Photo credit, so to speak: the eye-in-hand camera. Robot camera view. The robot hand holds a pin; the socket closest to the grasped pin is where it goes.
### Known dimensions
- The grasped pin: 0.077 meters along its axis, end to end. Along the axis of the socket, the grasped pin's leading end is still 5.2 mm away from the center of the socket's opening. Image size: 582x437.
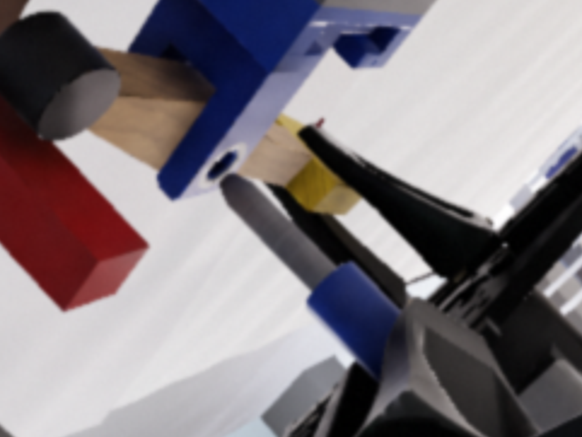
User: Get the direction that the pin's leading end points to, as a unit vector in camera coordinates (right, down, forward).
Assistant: [-0.70, -0.71, 0.09]
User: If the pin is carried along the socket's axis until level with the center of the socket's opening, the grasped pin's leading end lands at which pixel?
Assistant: [210, 162]
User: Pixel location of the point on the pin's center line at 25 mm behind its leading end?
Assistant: [300, 255]
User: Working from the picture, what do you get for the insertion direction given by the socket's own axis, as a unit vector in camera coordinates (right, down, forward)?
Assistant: [-0.70, -0.71, 0.04]
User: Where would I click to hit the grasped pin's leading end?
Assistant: [225, 178]
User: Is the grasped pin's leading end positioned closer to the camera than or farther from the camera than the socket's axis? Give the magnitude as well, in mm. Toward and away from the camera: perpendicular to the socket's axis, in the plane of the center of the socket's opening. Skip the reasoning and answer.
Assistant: 7.3 mm closer
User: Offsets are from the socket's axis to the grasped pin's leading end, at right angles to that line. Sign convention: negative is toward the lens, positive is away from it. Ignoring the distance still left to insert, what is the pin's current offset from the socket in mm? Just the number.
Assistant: -7.3
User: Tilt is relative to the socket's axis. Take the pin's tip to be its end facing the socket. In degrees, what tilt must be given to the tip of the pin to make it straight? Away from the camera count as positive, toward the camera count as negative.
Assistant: -3°
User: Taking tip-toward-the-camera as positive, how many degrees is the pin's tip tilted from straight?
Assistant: -3 degrees
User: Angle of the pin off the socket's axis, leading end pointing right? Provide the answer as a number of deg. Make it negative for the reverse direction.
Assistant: 0
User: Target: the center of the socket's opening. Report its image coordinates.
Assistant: [222, 165]
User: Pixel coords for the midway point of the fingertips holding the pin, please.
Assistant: [413, 355]
